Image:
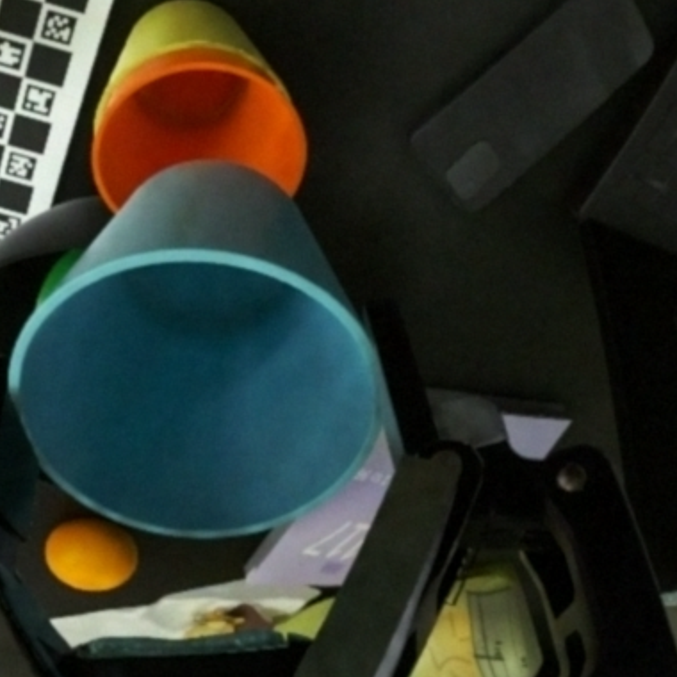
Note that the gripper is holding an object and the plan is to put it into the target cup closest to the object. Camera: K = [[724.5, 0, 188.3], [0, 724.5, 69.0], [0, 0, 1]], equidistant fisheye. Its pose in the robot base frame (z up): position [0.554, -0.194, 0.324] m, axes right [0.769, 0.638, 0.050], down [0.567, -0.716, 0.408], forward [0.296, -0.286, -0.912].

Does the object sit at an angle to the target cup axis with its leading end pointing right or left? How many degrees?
Right, 5°
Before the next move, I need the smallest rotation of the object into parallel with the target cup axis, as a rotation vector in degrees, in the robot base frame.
[5, 13, 0]
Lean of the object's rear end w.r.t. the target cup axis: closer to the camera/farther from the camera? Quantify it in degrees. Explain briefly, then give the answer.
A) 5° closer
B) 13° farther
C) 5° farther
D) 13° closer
Leading end at [211, 247]
50 mm back along its center line: [202, 337]
If it were straight, that would be at [226, 369]
The difference has a component of 30.1 px closer to the camera
At about 2.74 px/mm, that's 30.1 / 2.74 = 11.0 mm
Its rear end leans asin(11.0 / 50) = 13° that way, so its leading end points farther from the camera
So: D
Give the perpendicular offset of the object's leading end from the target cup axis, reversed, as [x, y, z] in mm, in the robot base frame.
[-0.1, -0.1, 0.0]
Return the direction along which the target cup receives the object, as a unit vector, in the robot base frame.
[0.00, 0.00, -1.00]
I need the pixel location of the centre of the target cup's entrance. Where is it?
[200, 161]
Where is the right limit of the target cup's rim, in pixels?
[300, 148]
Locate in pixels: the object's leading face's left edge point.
[118, 254]
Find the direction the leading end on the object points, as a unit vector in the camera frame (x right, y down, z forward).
[0.07, -0.21, 0.98]
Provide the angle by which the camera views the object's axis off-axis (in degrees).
26°
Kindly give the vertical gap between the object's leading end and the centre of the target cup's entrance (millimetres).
50.3 mm
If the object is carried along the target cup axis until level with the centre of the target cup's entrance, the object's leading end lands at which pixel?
[200, 161]
